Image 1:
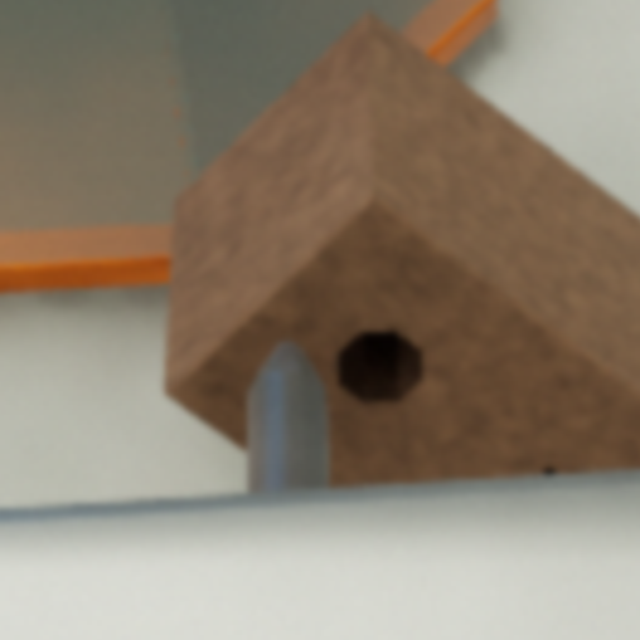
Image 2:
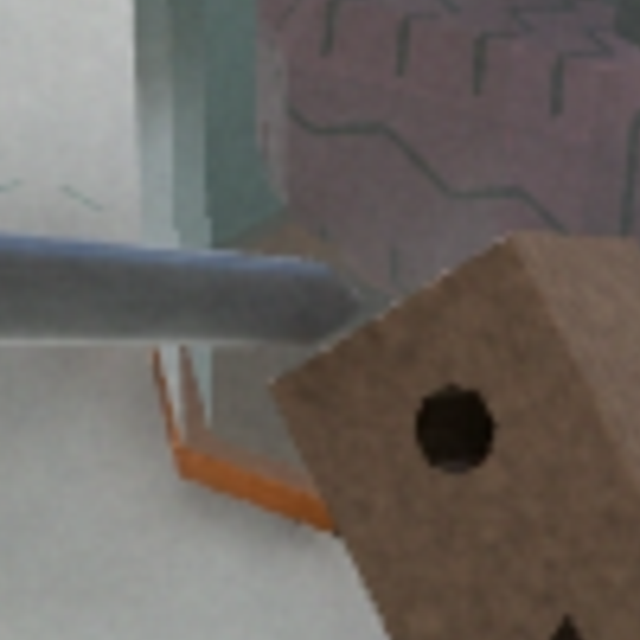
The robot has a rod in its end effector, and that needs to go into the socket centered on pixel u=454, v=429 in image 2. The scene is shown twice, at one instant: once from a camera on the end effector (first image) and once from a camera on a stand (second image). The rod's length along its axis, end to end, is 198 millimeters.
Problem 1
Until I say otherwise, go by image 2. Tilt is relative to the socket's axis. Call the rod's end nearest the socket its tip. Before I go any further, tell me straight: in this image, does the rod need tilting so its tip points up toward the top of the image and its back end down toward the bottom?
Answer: Yes
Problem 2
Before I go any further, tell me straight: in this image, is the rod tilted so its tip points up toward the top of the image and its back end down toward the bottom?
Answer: No
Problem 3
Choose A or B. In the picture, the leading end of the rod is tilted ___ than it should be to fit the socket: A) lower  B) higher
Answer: A
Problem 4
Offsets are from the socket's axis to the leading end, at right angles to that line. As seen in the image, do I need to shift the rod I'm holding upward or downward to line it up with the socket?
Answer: downward
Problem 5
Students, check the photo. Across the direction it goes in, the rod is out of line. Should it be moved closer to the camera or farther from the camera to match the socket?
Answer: Closer
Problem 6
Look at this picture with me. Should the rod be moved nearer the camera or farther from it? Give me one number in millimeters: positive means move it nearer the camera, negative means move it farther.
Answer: +3.4 mm
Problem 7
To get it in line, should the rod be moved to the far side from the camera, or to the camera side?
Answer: To the camera side, 3.4 mm.
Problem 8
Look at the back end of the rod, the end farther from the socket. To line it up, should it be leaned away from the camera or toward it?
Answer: Away
